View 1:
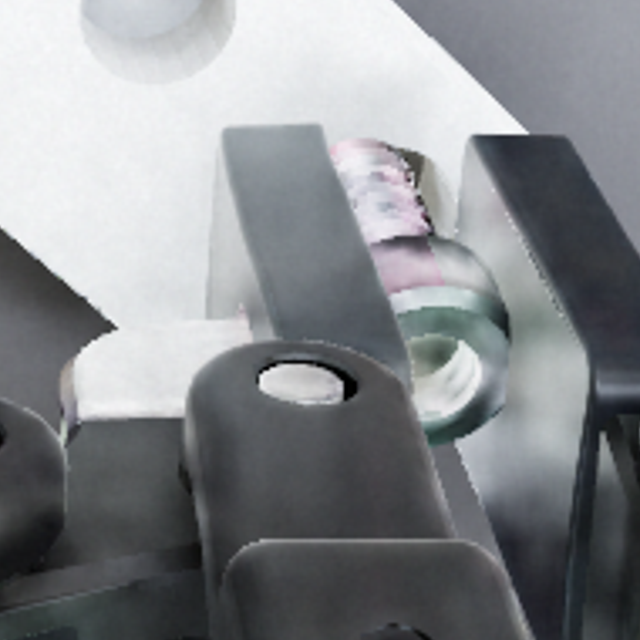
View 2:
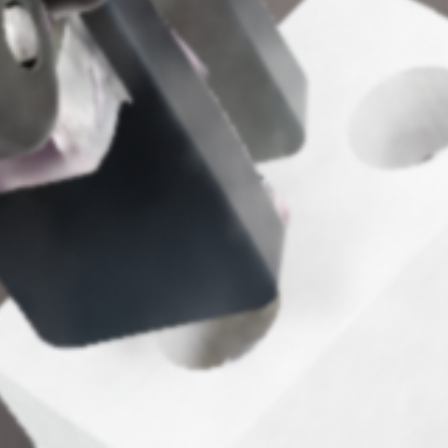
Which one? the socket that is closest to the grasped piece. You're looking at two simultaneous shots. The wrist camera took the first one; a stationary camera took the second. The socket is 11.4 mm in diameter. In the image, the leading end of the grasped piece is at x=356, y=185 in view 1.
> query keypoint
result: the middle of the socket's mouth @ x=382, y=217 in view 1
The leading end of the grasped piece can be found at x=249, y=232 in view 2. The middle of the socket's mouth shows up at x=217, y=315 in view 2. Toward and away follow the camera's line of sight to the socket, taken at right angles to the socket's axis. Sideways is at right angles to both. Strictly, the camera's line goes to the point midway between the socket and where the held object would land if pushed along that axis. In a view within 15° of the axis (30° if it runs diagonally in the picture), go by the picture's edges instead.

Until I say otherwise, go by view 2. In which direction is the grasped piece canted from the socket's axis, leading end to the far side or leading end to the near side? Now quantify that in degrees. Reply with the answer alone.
near side, 5°
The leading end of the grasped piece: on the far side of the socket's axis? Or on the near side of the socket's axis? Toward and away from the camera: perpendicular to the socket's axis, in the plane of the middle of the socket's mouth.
far side
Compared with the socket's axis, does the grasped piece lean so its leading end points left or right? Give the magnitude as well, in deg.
right, 8°
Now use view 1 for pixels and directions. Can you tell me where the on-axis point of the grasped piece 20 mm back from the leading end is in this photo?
x=415, y=346
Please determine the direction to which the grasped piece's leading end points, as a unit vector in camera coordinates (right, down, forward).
[-0.06, -0.52, 0.85]
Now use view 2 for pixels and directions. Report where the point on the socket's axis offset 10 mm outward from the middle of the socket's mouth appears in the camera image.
x=170, y=243
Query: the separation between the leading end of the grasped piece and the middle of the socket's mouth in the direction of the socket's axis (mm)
5.4 mm
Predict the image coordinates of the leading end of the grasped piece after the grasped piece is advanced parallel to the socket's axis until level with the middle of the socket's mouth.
x=274, y=271
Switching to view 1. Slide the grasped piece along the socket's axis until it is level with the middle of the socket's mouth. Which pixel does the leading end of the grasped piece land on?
x=341, y=157
